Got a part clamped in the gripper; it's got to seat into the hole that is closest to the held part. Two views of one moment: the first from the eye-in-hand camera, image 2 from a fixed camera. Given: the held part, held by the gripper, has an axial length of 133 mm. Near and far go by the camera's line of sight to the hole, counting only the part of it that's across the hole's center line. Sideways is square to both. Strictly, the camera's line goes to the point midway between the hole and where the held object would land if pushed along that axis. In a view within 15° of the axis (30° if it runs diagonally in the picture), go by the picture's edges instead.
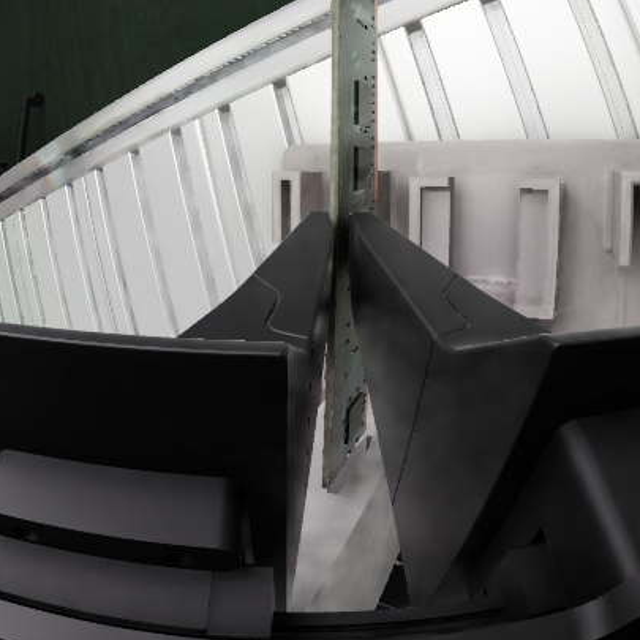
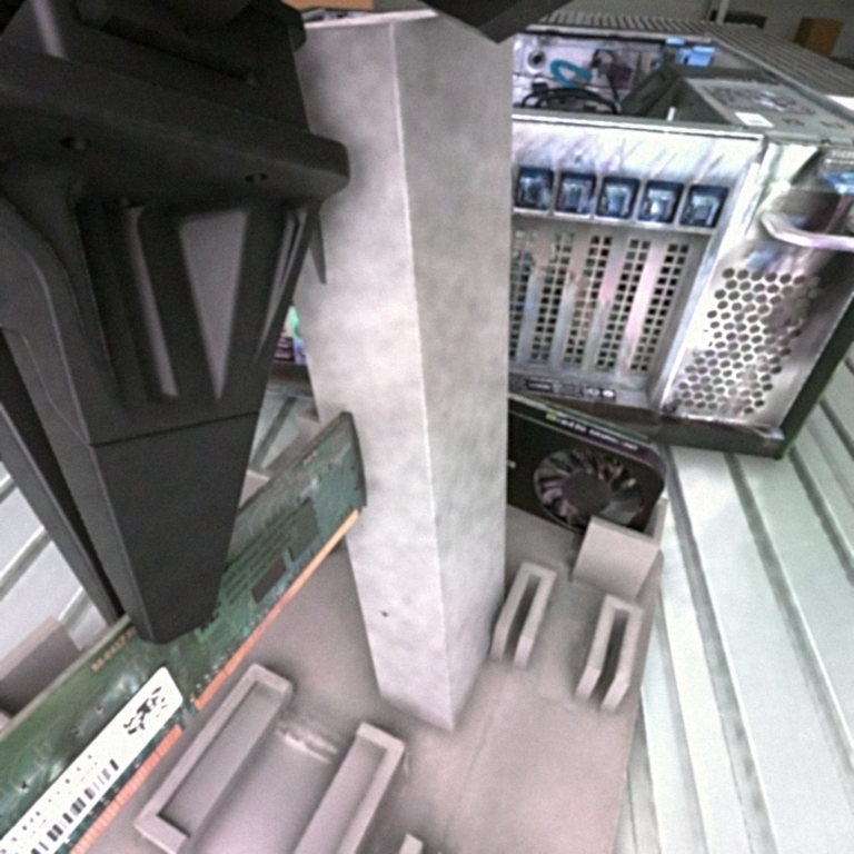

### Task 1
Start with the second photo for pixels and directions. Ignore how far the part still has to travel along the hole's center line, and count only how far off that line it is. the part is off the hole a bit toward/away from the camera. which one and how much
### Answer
toward, 2 mm

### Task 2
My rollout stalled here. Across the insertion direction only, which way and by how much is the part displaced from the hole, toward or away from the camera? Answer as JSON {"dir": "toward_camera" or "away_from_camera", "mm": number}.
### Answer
{"dir": "toward_camera", "mm": 2}

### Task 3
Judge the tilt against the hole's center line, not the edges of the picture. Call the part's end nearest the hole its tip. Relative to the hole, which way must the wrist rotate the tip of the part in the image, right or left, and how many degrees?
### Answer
Left, 2 degrees

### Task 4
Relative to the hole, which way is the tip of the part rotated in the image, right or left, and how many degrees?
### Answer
Right, 2 degrees

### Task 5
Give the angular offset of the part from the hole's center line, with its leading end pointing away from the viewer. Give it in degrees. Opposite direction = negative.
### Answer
1
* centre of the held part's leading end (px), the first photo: (346,456)
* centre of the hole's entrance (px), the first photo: (352,461)
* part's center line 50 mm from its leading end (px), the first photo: (354,262)
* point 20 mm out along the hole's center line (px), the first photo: (355,391)
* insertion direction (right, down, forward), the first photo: [-0.01, 1.00, 0.02]
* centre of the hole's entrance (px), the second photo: (356,462)
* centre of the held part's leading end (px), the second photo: (353,463)
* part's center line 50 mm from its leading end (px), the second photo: (207,621)
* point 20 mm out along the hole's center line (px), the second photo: (311,515)
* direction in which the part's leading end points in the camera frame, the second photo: [0.45, -0.54, 0.71]
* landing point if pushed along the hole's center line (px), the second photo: (359,457)
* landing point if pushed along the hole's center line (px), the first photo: (346,465)
